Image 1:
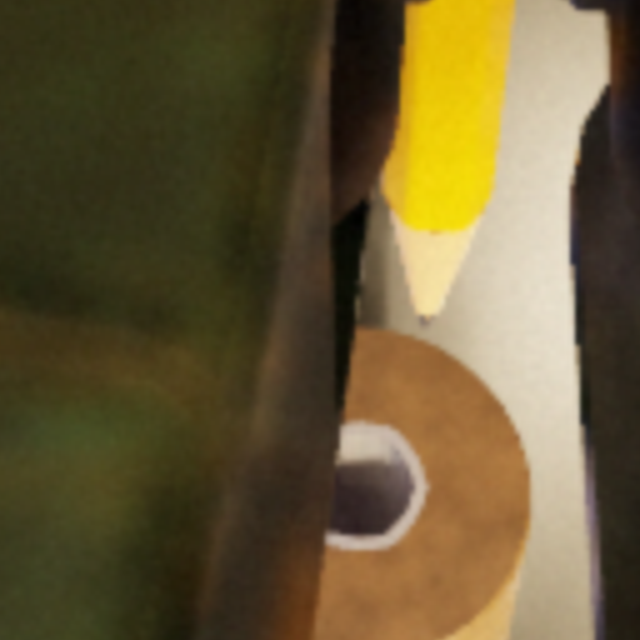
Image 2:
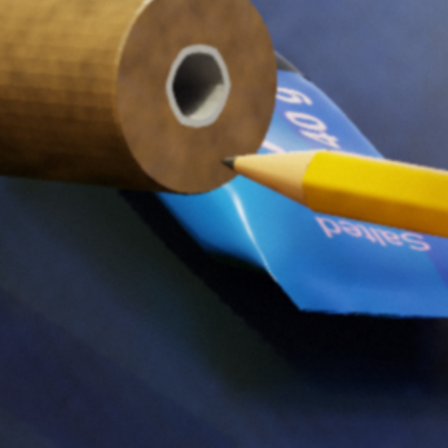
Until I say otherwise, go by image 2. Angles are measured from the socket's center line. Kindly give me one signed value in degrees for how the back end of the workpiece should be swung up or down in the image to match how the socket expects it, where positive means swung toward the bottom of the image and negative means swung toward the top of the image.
-4°
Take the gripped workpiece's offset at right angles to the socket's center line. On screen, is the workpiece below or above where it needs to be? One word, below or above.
below
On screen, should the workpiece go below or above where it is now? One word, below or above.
above
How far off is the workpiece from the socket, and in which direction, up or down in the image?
8 mm down
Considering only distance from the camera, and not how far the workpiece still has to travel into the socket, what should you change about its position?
Move it farther from the camera
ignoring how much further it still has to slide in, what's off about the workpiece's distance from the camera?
it's too close
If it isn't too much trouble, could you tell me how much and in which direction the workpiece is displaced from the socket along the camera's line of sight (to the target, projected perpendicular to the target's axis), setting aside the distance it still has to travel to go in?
4 mm toward the camera
